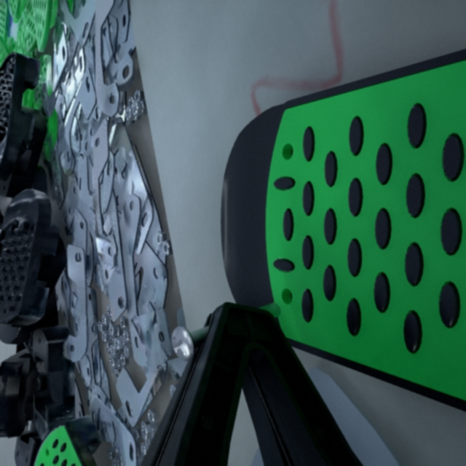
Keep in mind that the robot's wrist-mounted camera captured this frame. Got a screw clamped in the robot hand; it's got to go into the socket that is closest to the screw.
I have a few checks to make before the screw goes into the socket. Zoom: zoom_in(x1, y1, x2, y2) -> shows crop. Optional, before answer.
zoom_in(170, 250, 350, 430)
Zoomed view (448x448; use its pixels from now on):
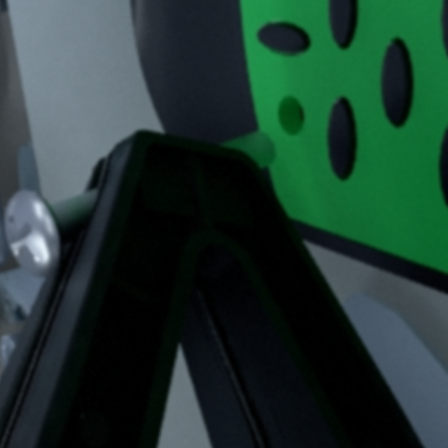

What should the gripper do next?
Swing the screw's back end 8° up in the image and 5° away from the camera, pivoting on its leading end. Move the screw 3.0 mm up in the image. Then guide it straight in.
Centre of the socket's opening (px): (291, 115)
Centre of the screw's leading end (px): (262, 148)
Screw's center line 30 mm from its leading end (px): (29, 235)
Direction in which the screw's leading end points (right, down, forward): [0.75, -0.15, 0.64]
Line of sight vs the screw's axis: 48°
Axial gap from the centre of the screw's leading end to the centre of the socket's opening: 4.5 mm
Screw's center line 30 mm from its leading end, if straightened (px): (7, 189)
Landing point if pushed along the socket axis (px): (295, 143)
